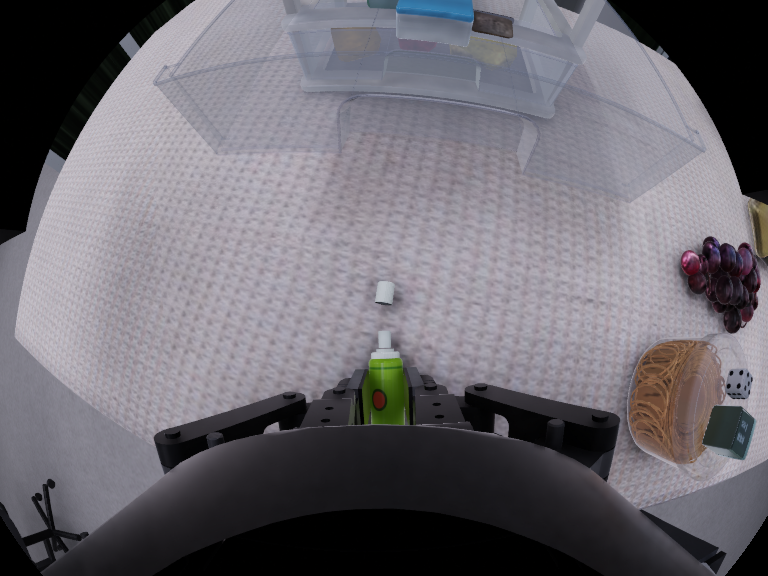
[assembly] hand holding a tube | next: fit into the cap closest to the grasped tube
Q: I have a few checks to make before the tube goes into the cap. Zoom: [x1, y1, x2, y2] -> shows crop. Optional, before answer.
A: [340, 270, 460, 390]
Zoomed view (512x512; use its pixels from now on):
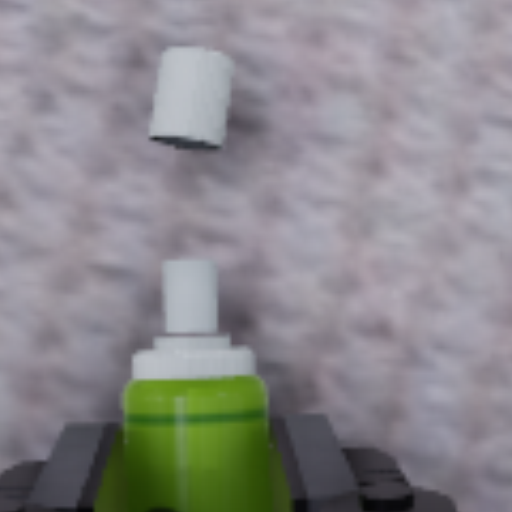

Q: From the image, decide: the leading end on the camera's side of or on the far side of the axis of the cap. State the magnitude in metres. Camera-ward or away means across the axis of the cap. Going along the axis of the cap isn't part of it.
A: Hard to tell from this view: somewhere between 0.0050 m to the camera's side and 0.0090 m to the far side. A closer look or another angle would help.

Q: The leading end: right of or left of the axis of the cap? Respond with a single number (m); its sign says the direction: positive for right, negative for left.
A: 0.0026

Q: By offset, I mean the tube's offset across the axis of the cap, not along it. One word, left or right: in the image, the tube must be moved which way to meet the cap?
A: left

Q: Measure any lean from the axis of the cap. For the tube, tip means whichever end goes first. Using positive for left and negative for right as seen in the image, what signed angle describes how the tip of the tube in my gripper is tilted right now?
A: 11°

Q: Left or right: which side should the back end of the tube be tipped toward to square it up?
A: Left
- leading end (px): x=189, y=260
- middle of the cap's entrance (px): x=185, y=142
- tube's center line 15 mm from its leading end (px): x=194, y=382
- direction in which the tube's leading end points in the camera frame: [-0.04, -0.98, 0.19]
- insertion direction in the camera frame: [0.14, -0.97, 0.21]
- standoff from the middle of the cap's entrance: 0.0144 m
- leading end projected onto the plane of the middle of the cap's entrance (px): x=206, y=145
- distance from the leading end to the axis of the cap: 0.0026 m
